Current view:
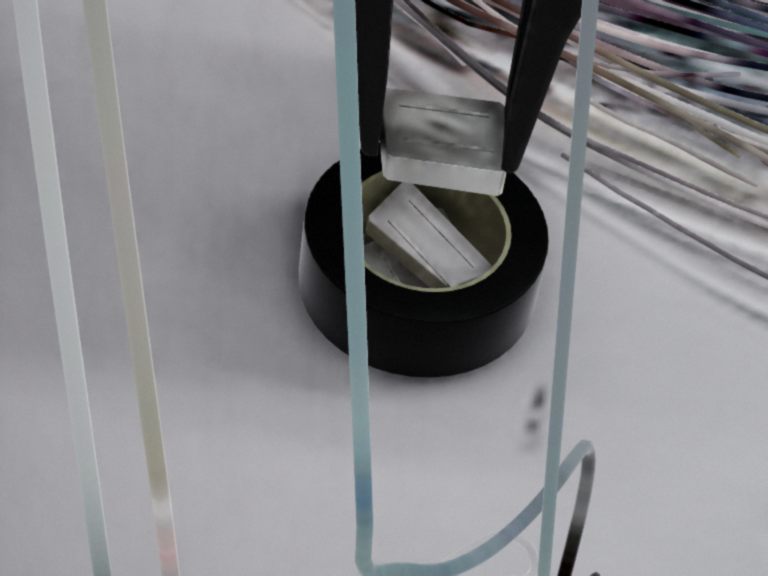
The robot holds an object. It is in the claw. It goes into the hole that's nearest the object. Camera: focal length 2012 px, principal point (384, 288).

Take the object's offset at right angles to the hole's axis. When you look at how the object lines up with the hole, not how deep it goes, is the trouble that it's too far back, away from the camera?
No
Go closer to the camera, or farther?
Farther.
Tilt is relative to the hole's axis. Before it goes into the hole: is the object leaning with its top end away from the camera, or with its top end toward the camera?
toward
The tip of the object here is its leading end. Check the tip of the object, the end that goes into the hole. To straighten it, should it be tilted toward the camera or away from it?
Toward the camera
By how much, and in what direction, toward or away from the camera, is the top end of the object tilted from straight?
2° toward the camera
